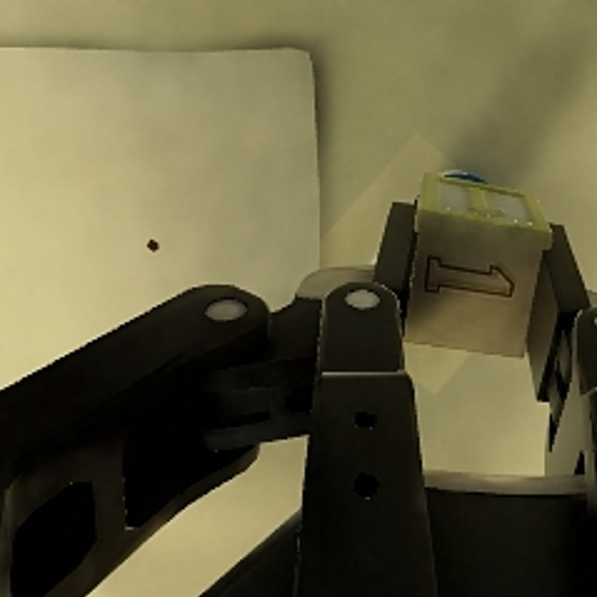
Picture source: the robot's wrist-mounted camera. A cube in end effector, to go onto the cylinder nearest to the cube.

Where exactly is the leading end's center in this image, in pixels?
(469, 237)
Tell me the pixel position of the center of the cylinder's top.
(458, 220)
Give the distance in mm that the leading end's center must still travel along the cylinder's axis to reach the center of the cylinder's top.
Hard to tell from nearly end-on: roughly 12 to 32 mm. A look from the side would settle it.
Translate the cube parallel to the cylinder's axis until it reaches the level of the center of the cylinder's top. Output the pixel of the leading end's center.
(464, 226)
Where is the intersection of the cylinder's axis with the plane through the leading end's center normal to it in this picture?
(462, 230)
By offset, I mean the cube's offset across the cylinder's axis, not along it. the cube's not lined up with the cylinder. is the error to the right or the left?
to the right
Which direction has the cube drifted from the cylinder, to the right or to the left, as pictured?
It has drifted to the right.
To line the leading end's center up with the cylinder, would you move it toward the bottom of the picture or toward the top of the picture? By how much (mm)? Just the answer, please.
Up, 2 mm
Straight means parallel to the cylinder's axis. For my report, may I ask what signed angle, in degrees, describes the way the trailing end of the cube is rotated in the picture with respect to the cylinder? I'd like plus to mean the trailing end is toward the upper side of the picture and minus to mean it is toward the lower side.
-13°
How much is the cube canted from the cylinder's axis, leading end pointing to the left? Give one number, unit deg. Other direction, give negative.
-1
